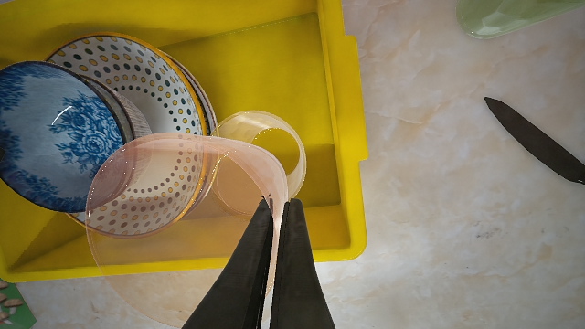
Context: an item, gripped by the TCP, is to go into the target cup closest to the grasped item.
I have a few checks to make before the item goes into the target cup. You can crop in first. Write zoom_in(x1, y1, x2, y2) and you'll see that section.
zoom_in(150, 100, 370, 320)
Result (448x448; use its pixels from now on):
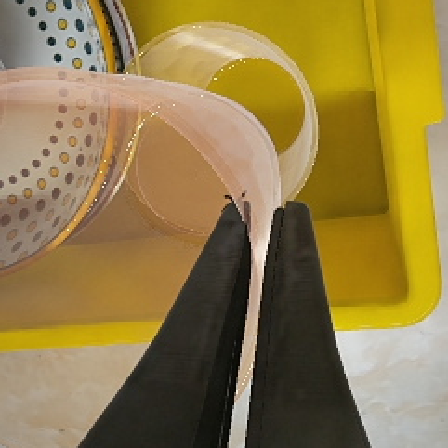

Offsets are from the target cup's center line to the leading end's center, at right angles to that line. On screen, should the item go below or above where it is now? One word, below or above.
above

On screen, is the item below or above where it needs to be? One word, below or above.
below

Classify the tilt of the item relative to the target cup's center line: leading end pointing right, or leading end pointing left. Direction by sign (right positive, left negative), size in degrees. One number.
0

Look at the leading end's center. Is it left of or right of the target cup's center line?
left

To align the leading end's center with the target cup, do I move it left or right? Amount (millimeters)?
3.4 mm right

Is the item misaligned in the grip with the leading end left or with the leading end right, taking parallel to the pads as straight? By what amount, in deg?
6° right
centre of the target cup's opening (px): (210, 131)
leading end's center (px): (201, 171)
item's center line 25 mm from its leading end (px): (177, 189)
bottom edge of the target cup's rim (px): (213, 229)
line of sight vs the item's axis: 23°
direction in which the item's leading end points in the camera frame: [0.12, -0.16, 0.98]
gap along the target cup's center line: 2.8 mm
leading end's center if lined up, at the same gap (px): (208, 132)
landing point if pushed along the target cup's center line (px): (203, 169)
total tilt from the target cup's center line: 1°
